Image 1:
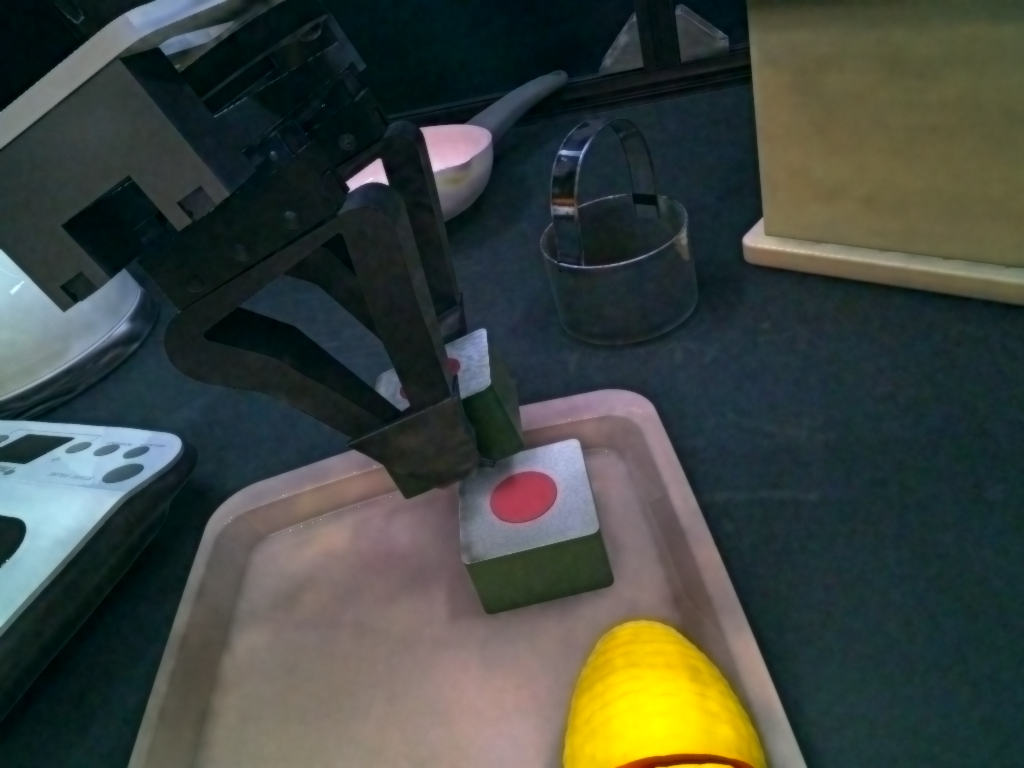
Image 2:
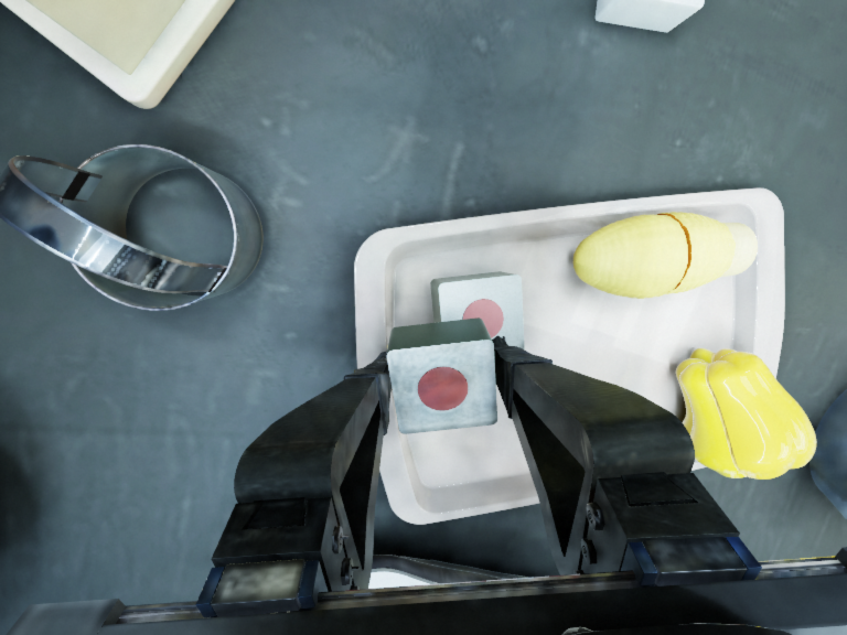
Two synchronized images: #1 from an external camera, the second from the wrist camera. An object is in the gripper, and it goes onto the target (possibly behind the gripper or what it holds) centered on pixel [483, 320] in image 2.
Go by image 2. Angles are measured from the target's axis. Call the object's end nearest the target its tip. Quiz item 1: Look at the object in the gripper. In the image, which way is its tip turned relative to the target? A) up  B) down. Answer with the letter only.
A

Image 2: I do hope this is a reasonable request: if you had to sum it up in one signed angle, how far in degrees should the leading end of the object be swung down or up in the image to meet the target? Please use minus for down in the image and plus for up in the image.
-10.2°

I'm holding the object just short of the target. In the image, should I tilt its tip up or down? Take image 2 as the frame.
Down

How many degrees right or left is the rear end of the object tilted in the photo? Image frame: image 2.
6.8° left.

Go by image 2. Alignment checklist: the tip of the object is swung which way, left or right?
right

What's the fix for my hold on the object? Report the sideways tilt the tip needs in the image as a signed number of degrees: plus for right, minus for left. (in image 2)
-6.8°

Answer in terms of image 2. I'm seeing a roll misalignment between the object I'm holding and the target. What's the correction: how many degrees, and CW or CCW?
1.9° CW

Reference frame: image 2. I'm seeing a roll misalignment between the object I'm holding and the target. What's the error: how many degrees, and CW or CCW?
1.9° CCW

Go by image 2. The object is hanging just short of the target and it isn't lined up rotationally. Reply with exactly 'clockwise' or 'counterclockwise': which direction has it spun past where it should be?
counterclockwise

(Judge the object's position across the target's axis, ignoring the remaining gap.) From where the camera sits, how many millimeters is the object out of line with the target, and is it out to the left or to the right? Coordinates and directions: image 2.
19.8 mm, to the left

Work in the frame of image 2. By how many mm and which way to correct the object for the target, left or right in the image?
19.8 mm right

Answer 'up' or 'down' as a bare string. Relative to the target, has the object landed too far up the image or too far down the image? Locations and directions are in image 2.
down
